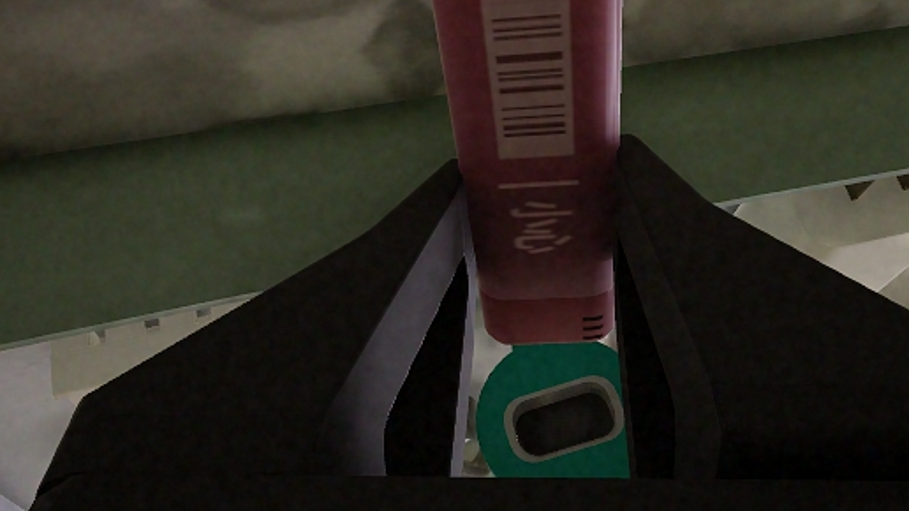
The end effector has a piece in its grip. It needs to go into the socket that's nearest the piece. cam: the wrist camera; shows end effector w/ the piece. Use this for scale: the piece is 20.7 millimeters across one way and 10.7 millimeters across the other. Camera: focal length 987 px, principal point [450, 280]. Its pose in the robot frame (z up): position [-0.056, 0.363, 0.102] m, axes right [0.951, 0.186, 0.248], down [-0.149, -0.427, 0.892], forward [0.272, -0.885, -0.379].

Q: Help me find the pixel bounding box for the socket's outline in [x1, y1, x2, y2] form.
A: [512, 381, 615, 456]

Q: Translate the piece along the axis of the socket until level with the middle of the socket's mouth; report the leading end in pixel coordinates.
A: [562, 431]

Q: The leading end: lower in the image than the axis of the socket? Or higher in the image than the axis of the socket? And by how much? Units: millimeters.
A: Lower, 3 mm

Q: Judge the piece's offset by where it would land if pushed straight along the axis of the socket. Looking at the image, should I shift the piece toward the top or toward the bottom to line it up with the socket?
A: Shift it toward the top of the image.

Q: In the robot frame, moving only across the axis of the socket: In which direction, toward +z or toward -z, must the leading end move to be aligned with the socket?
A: -z

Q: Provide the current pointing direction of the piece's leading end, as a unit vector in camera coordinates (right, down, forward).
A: [0.12, 0.59, 0.80]

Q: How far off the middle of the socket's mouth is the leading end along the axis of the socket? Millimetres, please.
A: Unclear when looking along the axis: probably 61 to 86 mm. A side view would settle it.

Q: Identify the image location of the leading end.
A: [550, 323]

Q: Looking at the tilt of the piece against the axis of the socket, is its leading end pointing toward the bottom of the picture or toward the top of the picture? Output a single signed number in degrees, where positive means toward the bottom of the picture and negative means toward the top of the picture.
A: 16

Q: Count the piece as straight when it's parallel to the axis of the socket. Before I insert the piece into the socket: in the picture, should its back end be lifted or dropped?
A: Dropped

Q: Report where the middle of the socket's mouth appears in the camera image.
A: [563, 418]

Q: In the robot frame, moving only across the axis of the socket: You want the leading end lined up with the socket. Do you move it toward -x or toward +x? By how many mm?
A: +x, 1 mm

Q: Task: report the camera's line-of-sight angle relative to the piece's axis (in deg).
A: 34 degrees

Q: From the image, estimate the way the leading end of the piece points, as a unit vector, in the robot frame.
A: [0.24, -0.94, 0.26]

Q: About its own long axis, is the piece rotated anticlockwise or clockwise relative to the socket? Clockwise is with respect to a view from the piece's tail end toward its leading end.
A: Clockwise

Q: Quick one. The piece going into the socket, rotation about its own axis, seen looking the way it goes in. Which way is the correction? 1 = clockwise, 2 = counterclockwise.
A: 2

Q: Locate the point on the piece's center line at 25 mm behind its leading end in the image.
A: [542, 222]

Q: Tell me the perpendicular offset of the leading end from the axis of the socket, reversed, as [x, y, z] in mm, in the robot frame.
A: [1.0, 0.3, -2.8]

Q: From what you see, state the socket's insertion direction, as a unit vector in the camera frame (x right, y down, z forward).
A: [0.13, 0.36, 0.93]

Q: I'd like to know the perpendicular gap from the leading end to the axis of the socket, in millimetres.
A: 3 mm
